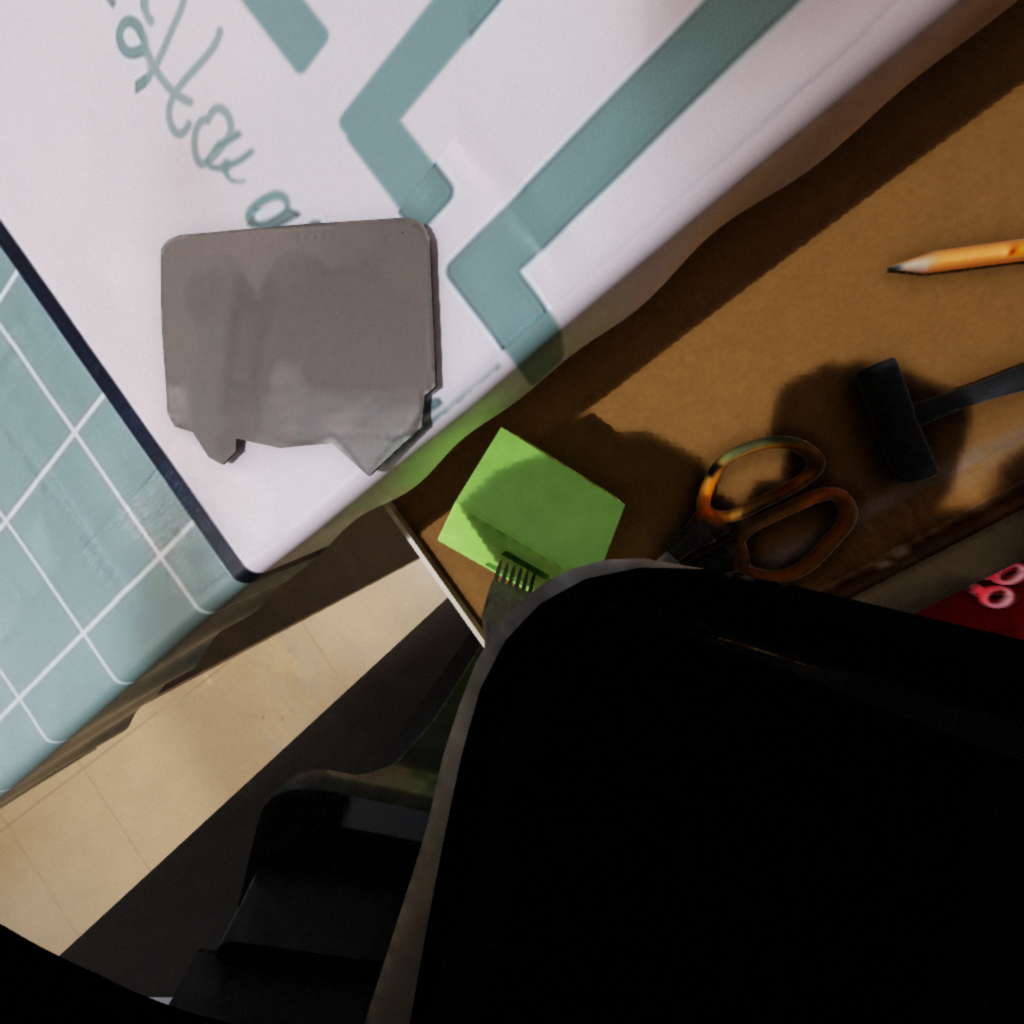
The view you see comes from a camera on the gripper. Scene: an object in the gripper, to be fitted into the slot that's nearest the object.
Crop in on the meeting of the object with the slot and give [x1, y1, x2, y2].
[450, 520, 570, 640]
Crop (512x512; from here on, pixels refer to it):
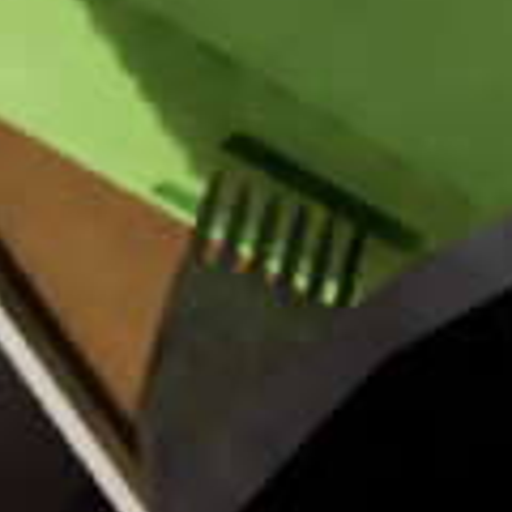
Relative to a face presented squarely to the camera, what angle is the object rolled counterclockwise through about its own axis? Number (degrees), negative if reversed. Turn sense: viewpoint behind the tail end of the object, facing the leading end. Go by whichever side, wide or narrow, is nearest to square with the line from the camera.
-21
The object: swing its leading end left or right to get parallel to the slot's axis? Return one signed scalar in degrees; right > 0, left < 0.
11
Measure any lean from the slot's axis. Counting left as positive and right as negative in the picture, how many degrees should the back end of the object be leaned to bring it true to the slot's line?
11°
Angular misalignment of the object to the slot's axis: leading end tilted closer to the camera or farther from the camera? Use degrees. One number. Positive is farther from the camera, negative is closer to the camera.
-3
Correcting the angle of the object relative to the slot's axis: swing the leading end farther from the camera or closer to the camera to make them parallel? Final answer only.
Farther
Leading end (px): (291, 197)
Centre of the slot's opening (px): (325, 194)
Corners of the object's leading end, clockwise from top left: (213, 170), (216, 169), (367, 223), (362, 224)
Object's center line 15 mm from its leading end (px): (248, 363)
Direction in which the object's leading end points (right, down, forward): [0.25, -0.90, 0.36]
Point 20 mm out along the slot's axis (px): (227, 400)
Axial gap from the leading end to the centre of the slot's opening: 2 mm
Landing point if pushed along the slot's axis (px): (298, 182)
